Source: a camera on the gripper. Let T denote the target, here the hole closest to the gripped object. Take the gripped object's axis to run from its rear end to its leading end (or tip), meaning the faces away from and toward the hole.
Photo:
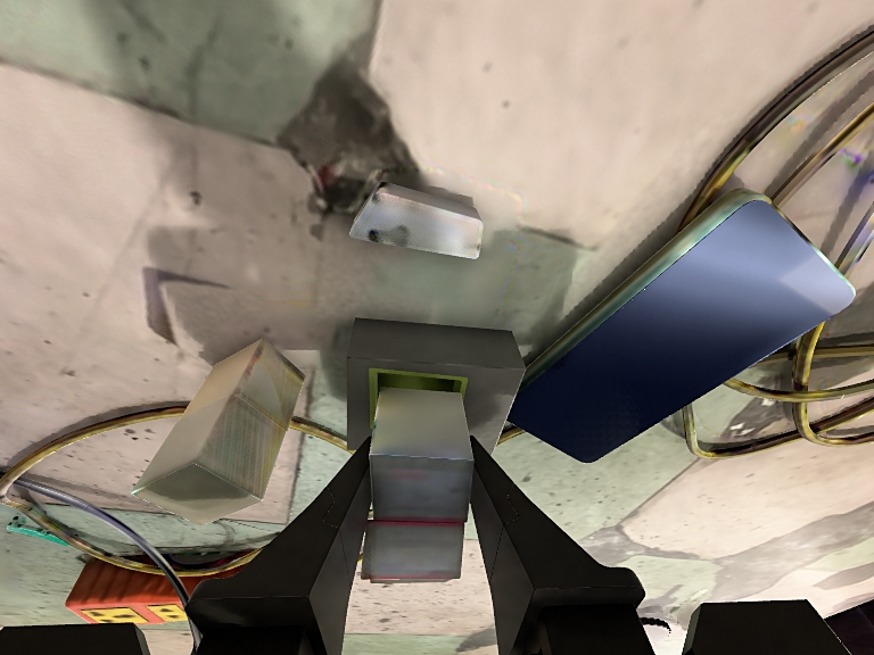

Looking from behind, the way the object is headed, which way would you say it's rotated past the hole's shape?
Counterclockwise.
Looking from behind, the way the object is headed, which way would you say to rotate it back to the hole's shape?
Clockwise.
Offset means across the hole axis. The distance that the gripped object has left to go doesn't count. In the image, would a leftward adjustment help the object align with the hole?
Yes
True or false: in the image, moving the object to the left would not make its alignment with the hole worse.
True
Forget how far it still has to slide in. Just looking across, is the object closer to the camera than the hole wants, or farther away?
closer
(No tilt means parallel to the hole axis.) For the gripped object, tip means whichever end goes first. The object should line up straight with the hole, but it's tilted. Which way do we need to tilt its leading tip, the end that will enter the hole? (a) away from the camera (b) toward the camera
b
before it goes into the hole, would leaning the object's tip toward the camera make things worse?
no
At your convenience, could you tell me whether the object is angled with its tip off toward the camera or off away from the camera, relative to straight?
Away
